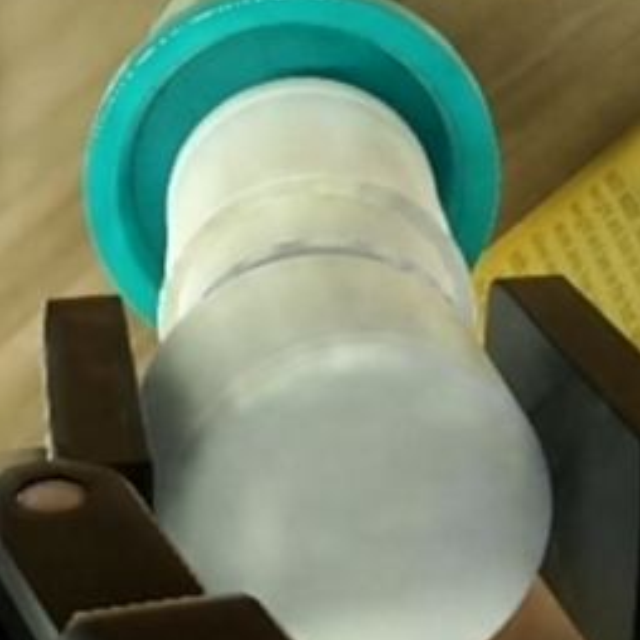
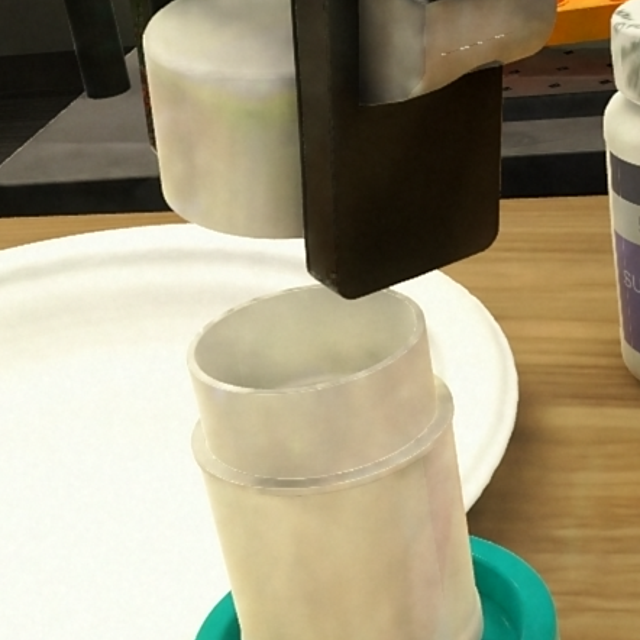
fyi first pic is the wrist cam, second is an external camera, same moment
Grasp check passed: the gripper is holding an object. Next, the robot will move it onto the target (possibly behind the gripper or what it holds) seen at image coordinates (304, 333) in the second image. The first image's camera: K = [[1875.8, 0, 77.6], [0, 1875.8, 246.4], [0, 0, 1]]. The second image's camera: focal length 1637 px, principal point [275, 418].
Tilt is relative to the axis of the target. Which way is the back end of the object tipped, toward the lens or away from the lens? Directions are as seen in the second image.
Toward the lens
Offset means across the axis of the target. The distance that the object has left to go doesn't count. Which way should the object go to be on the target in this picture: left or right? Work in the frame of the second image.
left
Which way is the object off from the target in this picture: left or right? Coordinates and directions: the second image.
right
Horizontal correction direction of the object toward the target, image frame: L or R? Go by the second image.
L
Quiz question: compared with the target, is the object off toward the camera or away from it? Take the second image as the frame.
Away from it
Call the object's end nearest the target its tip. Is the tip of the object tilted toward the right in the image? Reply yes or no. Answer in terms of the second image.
no
